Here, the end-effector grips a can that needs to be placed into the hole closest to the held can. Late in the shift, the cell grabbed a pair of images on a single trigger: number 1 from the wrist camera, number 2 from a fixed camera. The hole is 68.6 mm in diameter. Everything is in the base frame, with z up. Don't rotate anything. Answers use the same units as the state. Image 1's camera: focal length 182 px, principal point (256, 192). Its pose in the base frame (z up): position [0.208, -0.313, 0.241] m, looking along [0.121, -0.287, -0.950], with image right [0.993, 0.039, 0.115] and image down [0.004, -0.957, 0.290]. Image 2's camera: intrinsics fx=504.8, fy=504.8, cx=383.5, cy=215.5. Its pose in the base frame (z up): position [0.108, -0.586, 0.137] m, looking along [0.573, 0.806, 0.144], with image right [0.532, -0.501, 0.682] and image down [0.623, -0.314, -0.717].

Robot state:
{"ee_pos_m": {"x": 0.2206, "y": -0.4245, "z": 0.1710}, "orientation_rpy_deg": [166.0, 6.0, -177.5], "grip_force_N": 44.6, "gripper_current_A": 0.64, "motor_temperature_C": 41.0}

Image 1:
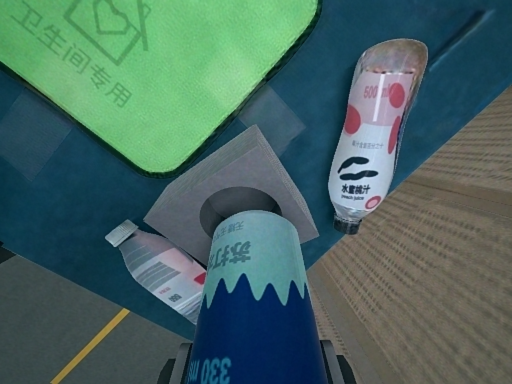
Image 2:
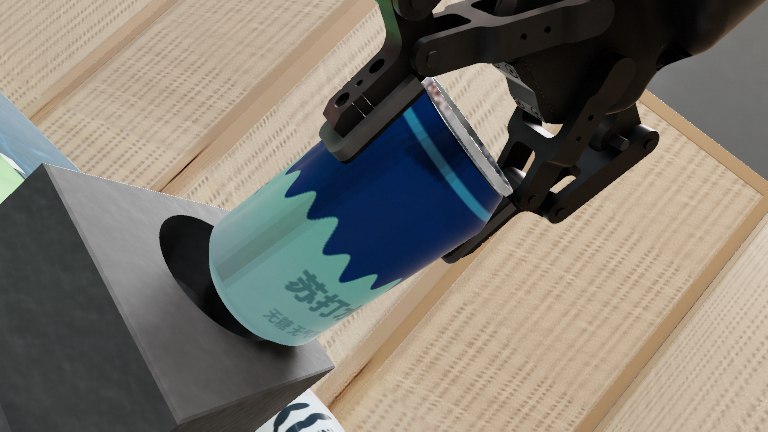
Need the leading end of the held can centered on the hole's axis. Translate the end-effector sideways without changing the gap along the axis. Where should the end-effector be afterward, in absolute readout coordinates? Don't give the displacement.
{"x": 0.2084, "y": -0.4199, "z": 0.1715}
